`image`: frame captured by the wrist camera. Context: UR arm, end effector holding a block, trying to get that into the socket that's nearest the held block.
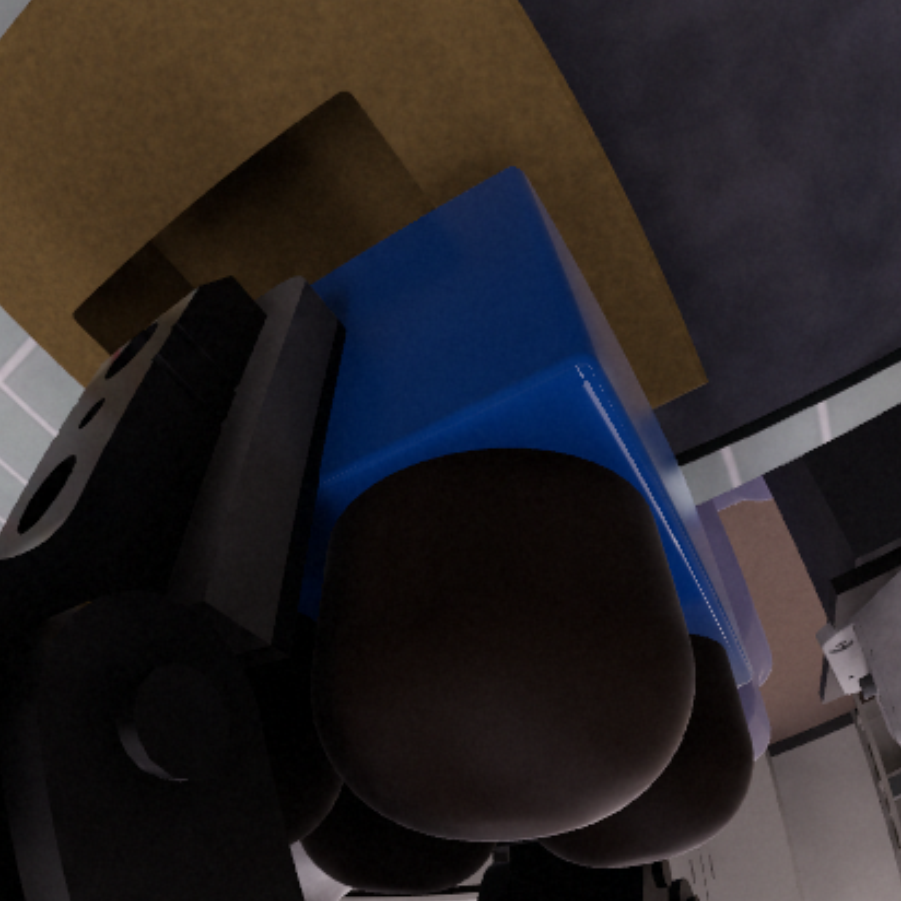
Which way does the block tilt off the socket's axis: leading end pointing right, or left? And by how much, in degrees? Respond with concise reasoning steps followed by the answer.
Leading end at (433, 442)
50 mm back along its center line: (435, 781)
If it were straight, that would be at (439, 782)
The difference has a component of 5.5 px left
At about 9.98 px/mm, that's 5.5 / 9.98 = 0.6 mm
Its rear end leans asin(0.6 / 50) = 1° that way, so its leading end points right
Answer: Right, 1 degree
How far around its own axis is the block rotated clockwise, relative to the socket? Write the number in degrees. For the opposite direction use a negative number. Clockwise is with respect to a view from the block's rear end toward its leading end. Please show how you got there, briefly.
Across its leading end, its midline runs from (281, 511) to (623, 351)
Matched to the socket, that would run from (282, 512) to (622, 350)
So it's rolled about 0°
Answer: 0
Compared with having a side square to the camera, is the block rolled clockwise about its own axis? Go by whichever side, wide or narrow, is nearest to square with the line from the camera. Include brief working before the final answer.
Across its leading end, its midline runs from (281, 511) to (623, 351)
Square to the camera, that would run from (234, 440) to (632, 439)
So it's rolled about 32° counterclockwise
Answer: No
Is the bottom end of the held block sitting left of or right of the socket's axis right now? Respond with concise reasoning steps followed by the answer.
Leading end at (433, 442), socket at (308, 352)
Gap along the axis ≈ 18.1 mm
Pushed straight in, it lands at (432, 369)
Its miss has a component of 125.1 px right
Scale that way ≈ 5.86 px/mm
Offset = 125.1 / 5.86 = 21.3 mm
Answer: Right
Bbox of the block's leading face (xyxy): [150, 160, 685, 597]
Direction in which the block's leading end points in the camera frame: [-0.01, -0.62, 0.79]
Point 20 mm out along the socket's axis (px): (288, 432)
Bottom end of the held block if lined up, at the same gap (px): (290, 423)
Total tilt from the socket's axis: 1 degree
